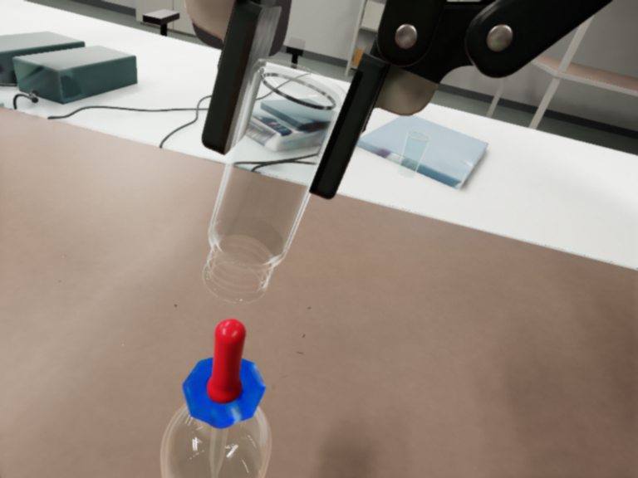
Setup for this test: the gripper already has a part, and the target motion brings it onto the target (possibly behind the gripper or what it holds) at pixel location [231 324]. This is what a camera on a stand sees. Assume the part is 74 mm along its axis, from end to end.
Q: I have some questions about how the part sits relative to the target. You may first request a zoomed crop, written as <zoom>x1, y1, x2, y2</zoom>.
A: <zoom>100, 220, 300, 420</zoom>
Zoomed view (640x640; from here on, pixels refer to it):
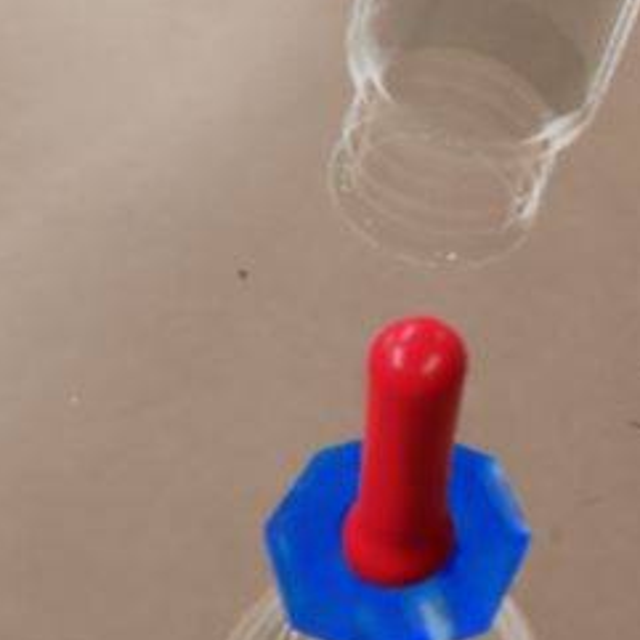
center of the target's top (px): [421, 334]
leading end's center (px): [432, 194]
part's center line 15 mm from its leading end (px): [466, 92]
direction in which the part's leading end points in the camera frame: [-0.35, 0.78, 0.52]
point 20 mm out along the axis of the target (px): [434, 217]
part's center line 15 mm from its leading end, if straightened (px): [443, 87]
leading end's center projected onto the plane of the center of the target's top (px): [414, 362]
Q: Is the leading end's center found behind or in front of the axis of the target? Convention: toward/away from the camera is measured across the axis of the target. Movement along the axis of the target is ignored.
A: in front
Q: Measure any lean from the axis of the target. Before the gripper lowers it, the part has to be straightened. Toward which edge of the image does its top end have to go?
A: Left
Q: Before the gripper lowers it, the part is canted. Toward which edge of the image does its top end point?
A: Right
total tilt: 9 degrees
